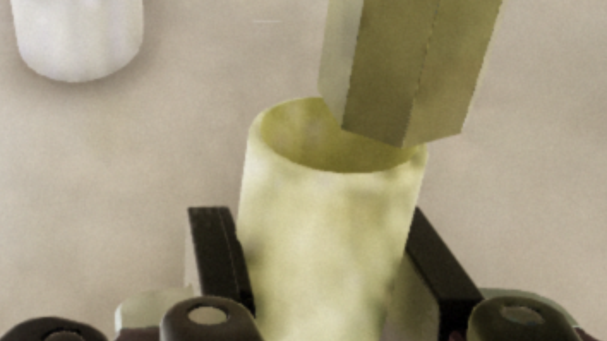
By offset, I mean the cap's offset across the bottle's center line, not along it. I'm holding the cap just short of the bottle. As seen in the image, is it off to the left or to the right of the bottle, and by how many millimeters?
To the left, 6.6 mm
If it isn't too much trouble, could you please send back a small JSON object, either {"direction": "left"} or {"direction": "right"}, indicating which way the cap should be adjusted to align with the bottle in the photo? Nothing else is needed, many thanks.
{"direction": "right"}
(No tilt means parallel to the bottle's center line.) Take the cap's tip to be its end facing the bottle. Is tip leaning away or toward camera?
away
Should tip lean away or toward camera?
toward
